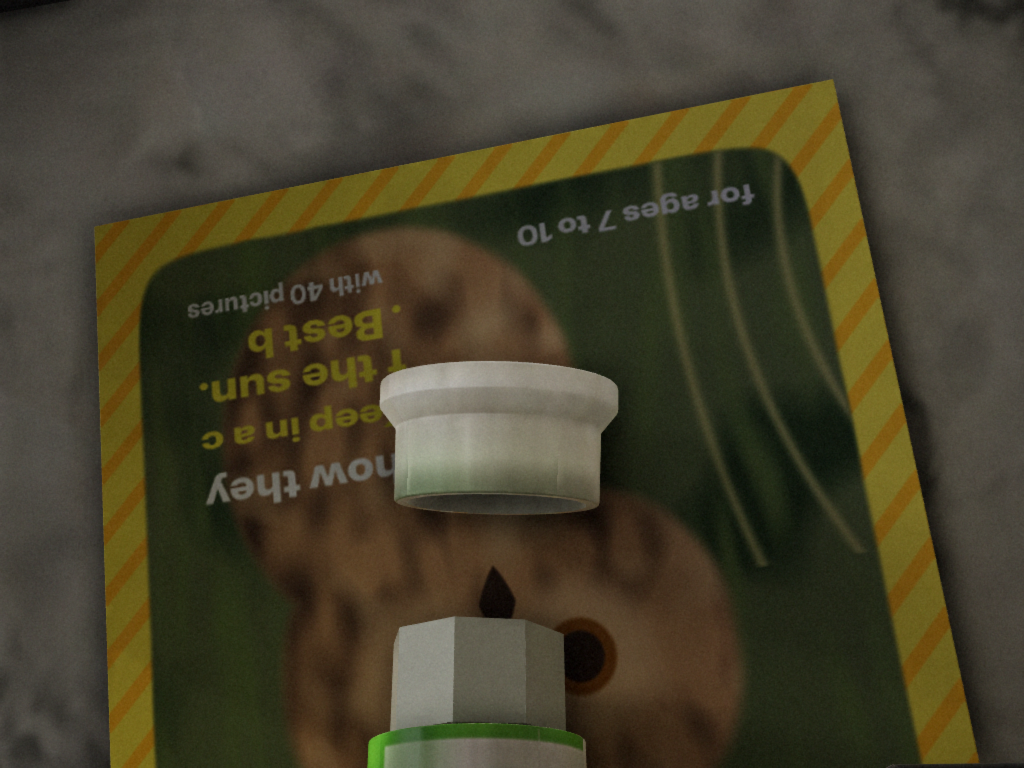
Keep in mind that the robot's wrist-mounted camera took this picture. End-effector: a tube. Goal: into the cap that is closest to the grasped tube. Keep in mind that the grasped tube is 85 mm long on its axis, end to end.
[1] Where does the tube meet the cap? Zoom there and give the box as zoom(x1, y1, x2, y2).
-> zoom(260, 338, 690, 768)
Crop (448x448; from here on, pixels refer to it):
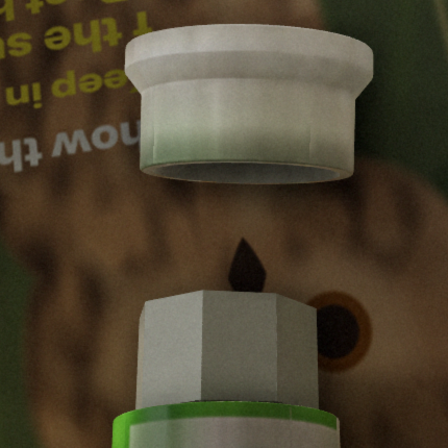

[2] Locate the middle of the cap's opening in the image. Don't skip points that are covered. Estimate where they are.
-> (246, 173)

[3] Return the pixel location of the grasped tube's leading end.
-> (226, 313)

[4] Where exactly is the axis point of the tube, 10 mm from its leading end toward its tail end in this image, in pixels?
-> (226, 390)

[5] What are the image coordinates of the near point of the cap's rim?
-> (247, 162)

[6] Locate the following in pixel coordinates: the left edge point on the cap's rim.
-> (152, 171)

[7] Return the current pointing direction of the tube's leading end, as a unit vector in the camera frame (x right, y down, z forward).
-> [-0.01, -0.90, 0.45]

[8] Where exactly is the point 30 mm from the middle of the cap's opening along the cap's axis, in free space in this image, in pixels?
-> (241, 403)

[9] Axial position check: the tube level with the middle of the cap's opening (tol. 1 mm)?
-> No

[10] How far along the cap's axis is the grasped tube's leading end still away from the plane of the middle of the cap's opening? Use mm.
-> 18.5 mm

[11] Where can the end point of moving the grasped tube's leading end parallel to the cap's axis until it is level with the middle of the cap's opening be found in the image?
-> (230, 173)

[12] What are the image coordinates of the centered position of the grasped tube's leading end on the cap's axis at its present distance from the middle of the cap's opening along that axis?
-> (243, 313)

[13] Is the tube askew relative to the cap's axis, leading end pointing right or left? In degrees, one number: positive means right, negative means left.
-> -1

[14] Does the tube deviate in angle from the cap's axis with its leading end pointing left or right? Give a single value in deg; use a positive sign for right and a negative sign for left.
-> -1

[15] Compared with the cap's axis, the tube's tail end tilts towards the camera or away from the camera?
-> Towards

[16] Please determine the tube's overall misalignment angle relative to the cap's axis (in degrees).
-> 15
